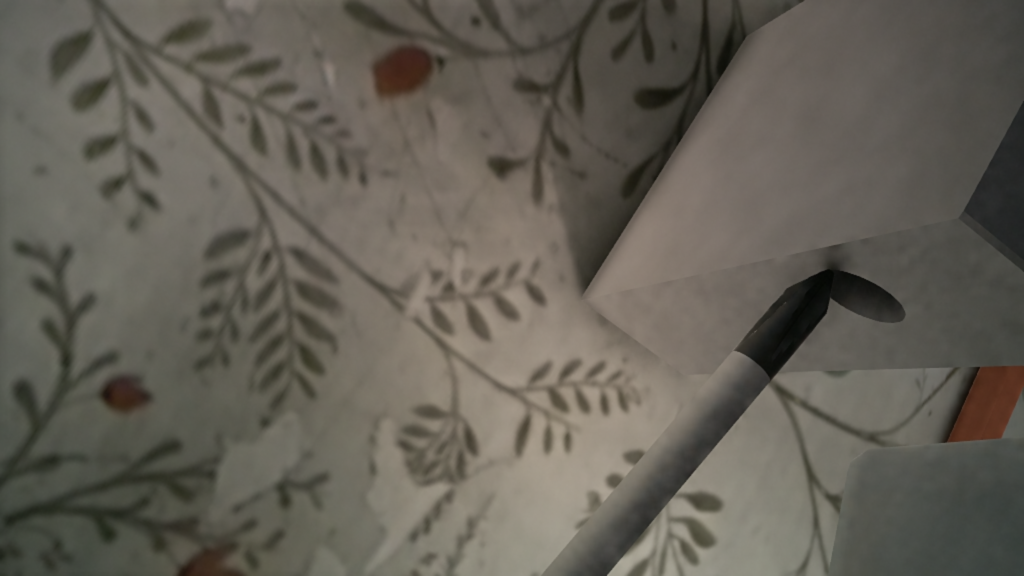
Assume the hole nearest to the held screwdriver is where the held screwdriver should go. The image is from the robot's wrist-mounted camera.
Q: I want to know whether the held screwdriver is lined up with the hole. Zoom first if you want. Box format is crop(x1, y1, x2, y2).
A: crop(620, 180, 1000, 560)
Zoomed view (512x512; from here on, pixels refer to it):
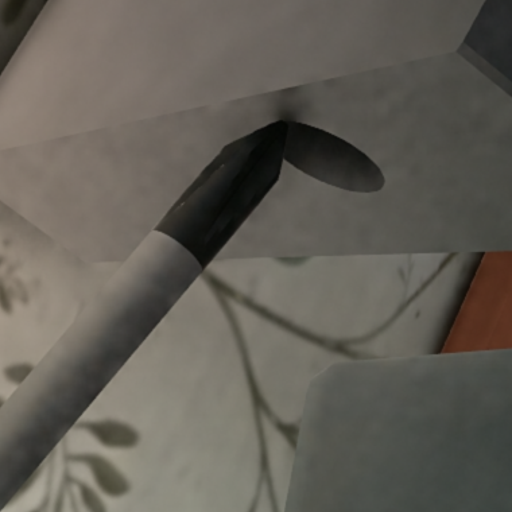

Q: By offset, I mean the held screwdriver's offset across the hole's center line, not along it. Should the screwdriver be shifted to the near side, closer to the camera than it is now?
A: No

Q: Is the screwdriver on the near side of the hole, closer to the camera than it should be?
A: Yes

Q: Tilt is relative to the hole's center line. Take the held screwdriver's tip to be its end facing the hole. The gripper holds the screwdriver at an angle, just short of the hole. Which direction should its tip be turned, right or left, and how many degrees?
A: Left, 10 degrees

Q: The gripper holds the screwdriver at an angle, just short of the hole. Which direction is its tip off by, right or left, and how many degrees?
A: Right, 10 degrees
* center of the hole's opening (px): (323, 157)
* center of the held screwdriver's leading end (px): (284, 124)
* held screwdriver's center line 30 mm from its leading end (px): (57, 391)
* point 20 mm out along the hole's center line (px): (212, 354)
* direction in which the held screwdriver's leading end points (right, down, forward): [0.66, -0.72, 0.19]
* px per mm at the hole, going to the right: 12.1
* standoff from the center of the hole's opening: 0.1 mm
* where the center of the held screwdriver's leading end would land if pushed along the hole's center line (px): (284, 123)
